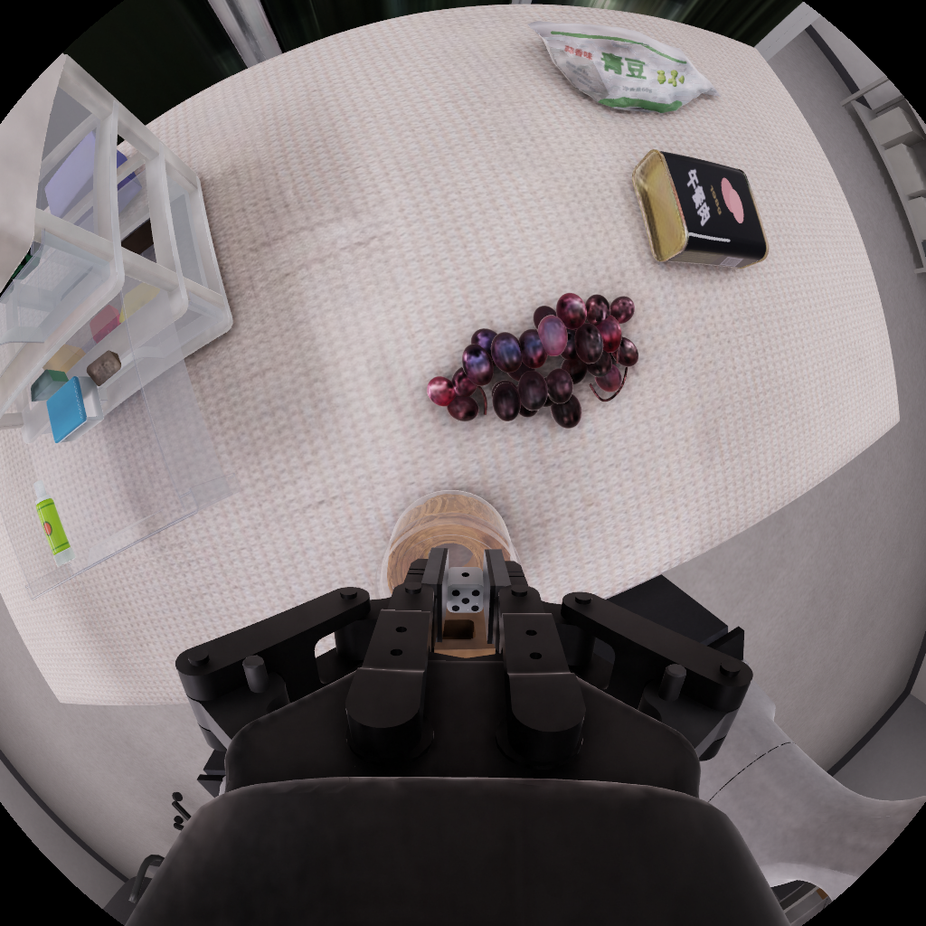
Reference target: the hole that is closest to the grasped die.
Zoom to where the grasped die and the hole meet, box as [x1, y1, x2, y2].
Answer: [420, 540, 540, 660]
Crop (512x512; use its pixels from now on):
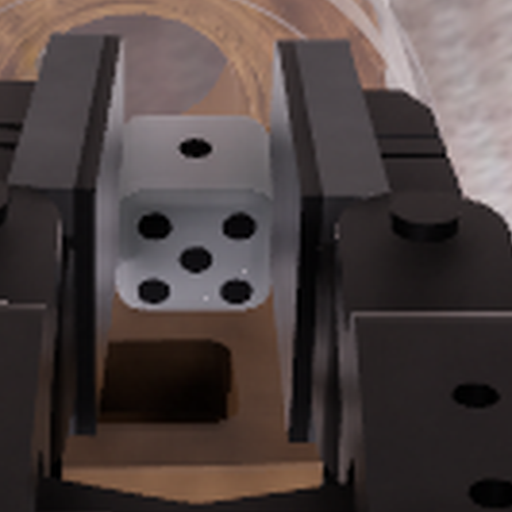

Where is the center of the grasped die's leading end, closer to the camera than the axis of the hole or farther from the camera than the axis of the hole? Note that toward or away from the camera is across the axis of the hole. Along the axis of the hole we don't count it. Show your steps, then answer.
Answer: Leading end at (192, 272), hole at (155, 380)
Gap along the axis ≈ 10.2 mm
Pushed straight in, it lands at (190, 358)
Its miss has a component of 22.1 px farther from the camera
Scale that way ≈ 5.08 px/mm
Offset = 22.1 / 5.08 = 4.4 mm
So: farther

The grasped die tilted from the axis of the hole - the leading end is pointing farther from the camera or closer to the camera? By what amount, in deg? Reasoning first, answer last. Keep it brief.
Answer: Leading end at (192, 272)
10 mm back along its center line: (194, 192)
If it were straight, that would be at (194, 183)
The difference has a component of 7.7 px closer to the camera
At about 4.38 px/mm, that's 7.7 / 4.38 = 1.8 mm
Its rear end leans asin(1.8 / 10) = 10° that way, so its leading end points farther from the camera
So: farther, 10°

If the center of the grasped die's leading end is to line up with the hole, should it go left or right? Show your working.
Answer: Leading end at (192, 272), hole at (155, 380)
Gap along the axis ≈ 10.2 mm
Pushed straight in, it lands at (190, 358)
Its miss has a component of 34.4 px right
Scale that way ≈ 9.96 px/mm
Offset = 34.4 / 9.96 = 3.5 mm
So: left

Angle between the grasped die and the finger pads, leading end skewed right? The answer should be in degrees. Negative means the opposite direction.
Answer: 0
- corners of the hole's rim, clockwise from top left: (74, 340), (228, 338), (243, 421), (75, 423)
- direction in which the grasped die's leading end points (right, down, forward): [-0.02, 0.95, 0.31]
